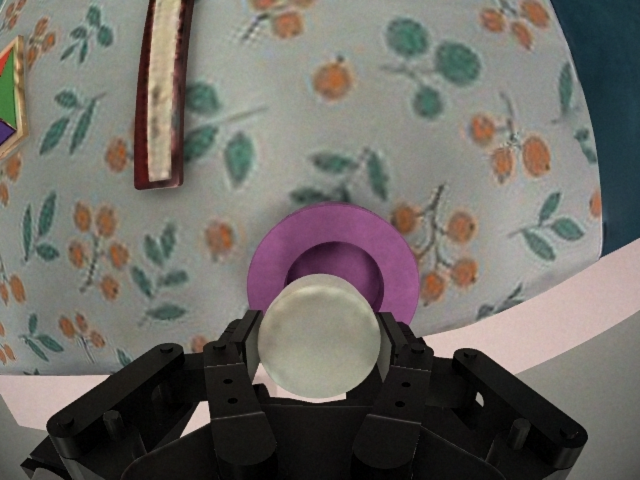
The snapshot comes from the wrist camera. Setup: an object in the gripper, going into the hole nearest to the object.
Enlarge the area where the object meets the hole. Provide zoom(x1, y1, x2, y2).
zoom(250, 190, 510, 450)
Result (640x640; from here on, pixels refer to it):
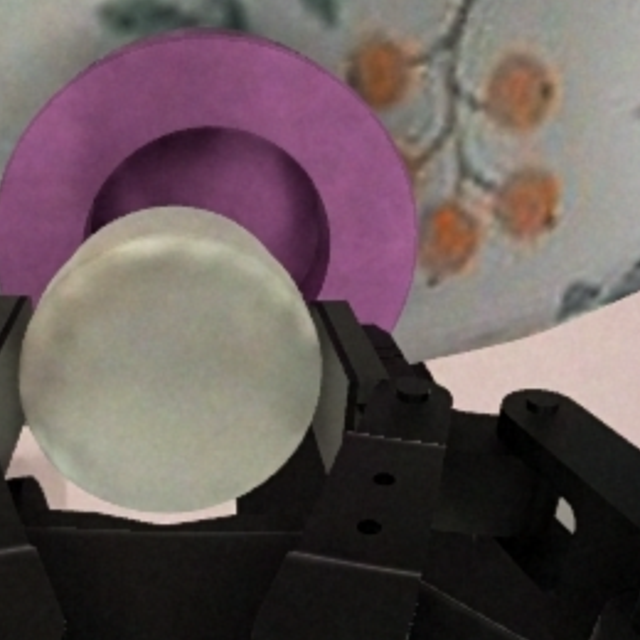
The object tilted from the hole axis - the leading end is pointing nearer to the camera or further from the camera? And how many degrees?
1° further
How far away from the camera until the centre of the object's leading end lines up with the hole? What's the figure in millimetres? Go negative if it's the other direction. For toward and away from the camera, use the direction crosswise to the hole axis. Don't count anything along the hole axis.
-8.5
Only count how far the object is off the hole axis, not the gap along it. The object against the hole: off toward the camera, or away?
away
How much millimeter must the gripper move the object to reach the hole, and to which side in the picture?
7.6 mm to the right
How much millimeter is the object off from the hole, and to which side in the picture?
7.6 mm to the left
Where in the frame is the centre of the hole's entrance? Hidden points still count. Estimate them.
(205, 254)
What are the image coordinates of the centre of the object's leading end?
(169, 324)
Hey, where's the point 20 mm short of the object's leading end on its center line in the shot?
(167, 365)
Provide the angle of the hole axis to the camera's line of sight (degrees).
19
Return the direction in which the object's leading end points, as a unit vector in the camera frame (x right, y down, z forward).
[0.02, -0.15, 0.99]
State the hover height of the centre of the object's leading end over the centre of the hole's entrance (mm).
21.0
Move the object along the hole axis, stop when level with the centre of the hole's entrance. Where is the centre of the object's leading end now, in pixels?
(172, 288)
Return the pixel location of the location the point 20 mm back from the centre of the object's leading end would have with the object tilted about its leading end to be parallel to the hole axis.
(166, 367)
